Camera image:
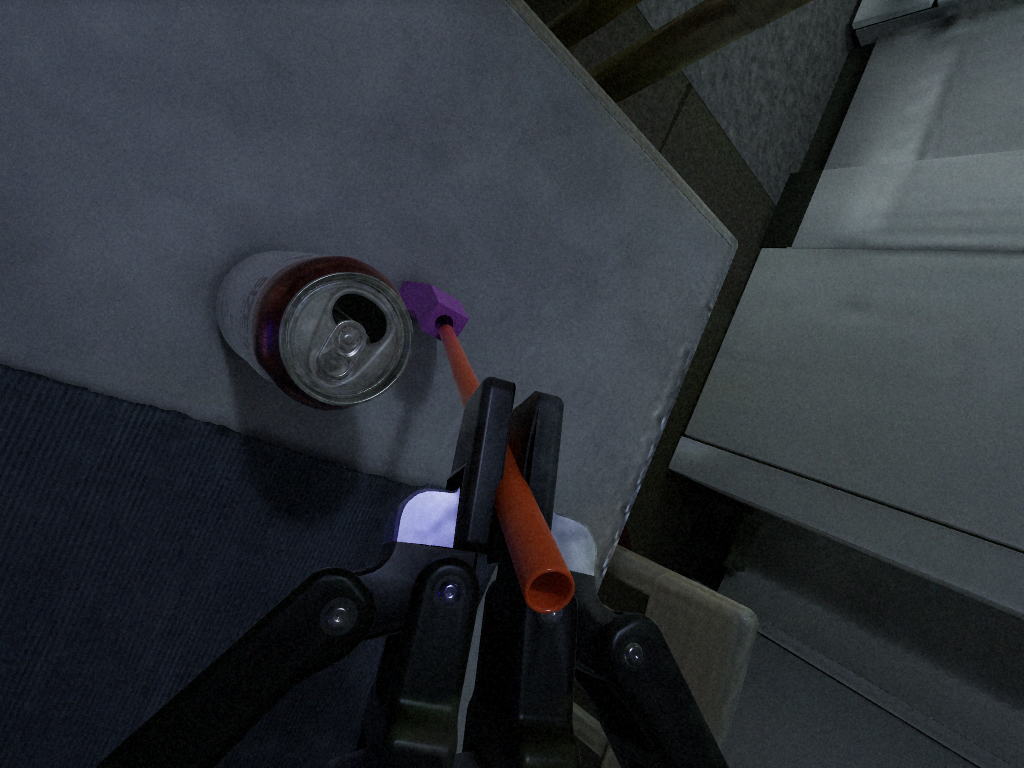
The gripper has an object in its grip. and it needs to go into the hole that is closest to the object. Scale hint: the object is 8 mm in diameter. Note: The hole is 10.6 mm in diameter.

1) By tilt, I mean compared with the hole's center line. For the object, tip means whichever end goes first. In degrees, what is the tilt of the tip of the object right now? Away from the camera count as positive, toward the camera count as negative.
+13°
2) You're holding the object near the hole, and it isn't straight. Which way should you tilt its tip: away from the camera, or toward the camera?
toward
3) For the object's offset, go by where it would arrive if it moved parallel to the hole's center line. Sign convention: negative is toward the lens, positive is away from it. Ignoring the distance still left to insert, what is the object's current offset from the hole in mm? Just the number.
3
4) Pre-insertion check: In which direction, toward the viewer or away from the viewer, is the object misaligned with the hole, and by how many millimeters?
Away from the viewer, 3 mm
